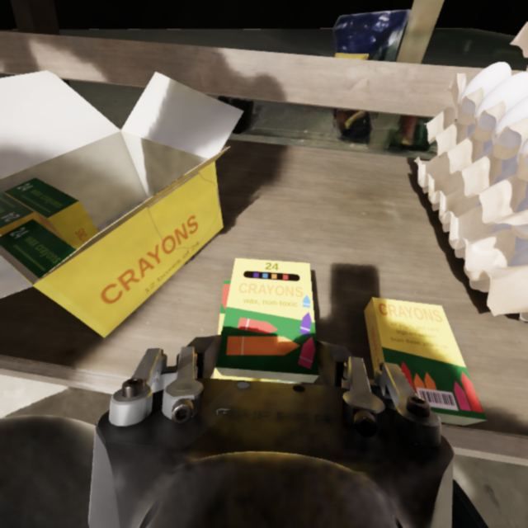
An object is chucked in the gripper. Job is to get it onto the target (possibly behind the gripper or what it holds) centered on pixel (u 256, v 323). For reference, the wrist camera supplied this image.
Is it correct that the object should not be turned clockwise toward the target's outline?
Yes
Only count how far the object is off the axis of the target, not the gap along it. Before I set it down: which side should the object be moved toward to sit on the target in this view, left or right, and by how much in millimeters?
Left, 11.8 millimeters
